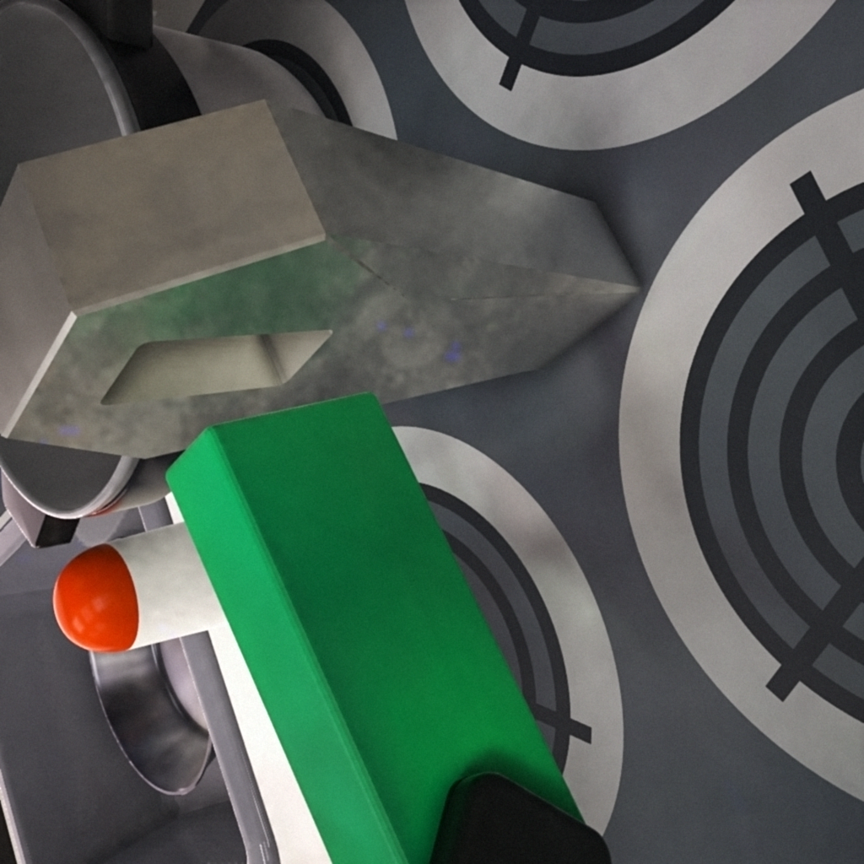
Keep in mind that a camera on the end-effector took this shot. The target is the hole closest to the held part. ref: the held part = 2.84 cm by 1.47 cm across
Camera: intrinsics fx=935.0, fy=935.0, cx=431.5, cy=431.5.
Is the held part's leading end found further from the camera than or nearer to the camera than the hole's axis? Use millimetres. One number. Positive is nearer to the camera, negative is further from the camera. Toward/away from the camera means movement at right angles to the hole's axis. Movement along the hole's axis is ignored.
-3
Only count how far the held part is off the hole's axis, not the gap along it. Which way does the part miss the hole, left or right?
right
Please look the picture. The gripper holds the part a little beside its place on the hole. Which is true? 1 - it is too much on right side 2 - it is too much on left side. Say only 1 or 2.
1
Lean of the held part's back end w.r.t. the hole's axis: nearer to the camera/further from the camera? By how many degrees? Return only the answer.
Further, 3°
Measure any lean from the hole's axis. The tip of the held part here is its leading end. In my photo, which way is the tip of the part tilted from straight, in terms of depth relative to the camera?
Toward the camera
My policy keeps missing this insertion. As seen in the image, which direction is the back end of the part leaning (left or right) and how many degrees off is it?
Right, 2 degrees
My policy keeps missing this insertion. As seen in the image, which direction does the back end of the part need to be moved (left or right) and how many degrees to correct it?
Left, 2 degrees
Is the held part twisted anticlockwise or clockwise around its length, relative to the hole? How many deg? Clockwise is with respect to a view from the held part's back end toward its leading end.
0°
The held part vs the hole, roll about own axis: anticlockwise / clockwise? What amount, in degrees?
0°
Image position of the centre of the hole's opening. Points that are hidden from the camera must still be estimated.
[221, 366]
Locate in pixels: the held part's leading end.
[271, 428]
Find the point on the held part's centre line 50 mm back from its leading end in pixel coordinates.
[431, 774]
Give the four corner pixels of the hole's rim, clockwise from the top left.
[141, 342], [336, 329], [284, 385], [97, 406]
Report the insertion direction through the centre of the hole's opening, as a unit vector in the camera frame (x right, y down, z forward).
[-0.40, -0.88, 0.26]
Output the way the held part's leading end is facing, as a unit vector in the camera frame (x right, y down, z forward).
[-0.44, -0.88, 0.19]
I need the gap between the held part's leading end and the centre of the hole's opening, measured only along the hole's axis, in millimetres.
10 mm
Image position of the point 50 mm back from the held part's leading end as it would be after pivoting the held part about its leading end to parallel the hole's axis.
[417, 783]
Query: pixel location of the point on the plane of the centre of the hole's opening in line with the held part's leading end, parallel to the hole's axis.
[246, 367]
